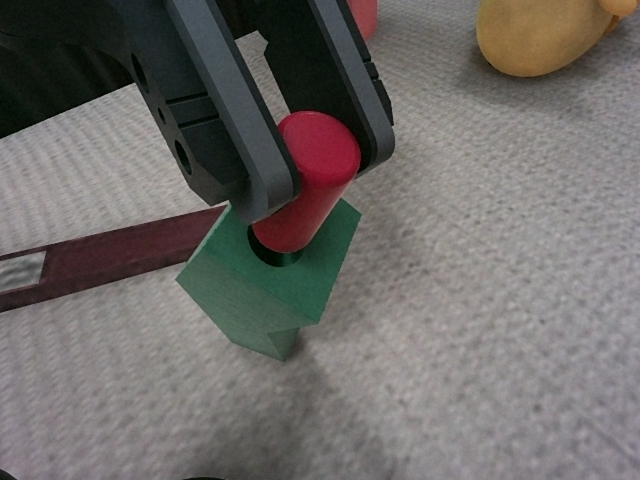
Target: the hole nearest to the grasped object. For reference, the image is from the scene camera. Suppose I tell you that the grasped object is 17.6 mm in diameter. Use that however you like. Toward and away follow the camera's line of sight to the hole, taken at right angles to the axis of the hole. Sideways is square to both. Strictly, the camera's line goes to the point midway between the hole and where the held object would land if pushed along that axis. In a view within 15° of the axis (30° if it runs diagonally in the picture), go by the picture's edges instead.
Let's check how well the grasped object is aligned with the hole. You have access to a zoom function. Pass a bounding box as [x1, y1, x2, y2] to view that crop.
[160, 80, 390, 310]
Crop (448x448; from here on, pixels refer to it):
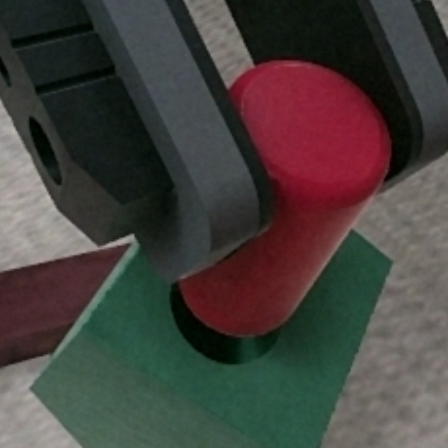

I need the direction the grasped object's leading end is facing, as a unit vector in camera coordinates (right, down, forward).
[-0.31, 0.41, 0.86]

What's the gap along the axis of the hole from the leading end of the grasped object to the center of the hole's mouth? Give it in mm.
5.2 mm

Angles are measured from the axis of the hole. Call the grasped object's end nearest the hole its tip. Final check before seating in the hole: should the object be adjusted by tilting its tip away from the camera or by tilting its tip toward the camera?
It should be adjusted by tilting its tip 7° toward the camera.

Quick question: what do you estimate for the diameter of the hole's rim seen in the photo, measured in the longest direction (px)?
124 px

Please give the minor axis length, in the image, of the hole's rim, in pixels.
105 px

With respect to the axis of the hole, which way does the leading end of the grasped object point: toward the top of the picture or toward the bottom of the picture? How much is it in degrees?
down, 13°

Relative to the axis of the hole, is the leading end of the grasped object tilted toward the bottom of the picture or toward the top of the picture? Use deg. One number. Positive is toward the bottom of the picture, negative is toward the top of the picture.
13

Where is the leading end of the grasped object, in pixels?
[238, 283]

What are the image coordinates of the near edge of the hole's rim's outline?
[184, 338]

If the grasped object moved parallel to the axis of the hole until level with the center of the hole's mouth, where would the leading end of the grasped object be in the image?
[223, 295]

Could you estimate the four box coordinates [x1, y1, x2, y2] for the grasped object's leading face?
[176, 231, 296, 339]

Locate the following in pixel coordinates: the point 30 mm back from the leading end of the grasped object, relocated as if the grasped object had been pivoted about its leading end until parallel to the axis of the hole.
[363, 189]

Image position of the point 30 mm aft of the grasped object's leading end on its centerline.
[299, 152]
